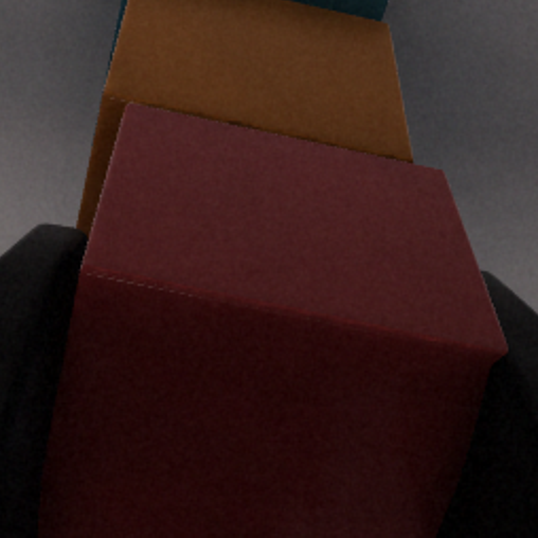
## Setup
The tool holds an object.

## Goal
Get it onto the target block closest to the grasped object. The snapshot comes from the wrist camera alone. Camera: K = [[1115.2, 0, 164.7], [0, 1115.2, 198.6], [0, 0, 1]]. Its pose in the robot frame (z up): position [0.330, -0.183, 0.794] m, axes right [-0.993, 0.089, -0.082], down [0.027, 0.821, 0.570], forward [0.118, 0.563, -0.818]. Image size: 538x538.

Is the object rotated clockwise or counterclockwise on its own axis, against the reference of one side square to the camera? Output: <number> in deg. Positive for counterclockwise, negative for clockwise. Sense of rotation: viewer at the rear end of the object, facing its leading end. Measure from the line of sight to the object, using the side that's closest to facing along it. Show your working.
Across its leading end, its midline runs from (98,239) to (397,302)
Square to the camera, that would run from (95,268) to (403,273)
So it's rolled about 13° clockwise
Answer: -13
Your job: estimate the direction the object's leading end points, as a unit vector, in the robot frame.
[0.02, 0.14, -0.99]
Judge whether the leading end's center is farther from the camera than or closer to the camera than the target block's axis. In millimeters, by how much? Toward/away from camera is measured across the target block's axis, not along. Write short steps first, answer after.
Leading end at (248,271), target block at (223,250)
Gap along the axis ≈ 4.8 mm
Pushed straight on, it lands at (248,249)
Its miss has a component of 3.1 px closer to the camera
Scale that way ≈ 5.91 px/mm
Offset = 3.1 / 5.91 = 0.5 mm
Answer: Closer, 0.5 mm
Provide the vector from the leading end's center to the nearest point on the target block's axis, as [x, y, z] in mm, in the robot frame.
[3.5, 0.2, 0.0]
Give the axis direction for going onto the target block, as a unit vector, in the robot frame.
[0.00, 0.00, -1.00]
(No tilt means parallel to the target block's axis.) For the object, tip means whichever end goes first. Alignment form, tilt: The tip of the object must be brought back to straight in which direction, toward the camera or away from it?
The tip must be brought back 8° toward the camera.
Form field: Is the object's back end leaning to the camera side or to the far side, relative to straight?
The back end leans 8° to the camera side.
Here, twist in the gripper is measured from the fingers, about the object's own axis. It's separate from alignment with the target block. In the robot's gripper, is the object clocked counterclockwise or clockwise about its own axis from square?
Clockwise
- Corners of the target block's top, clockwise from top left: (101,90), (418,161), (326,386), (53,328)
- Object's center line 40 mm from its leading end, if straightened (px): (240,516)
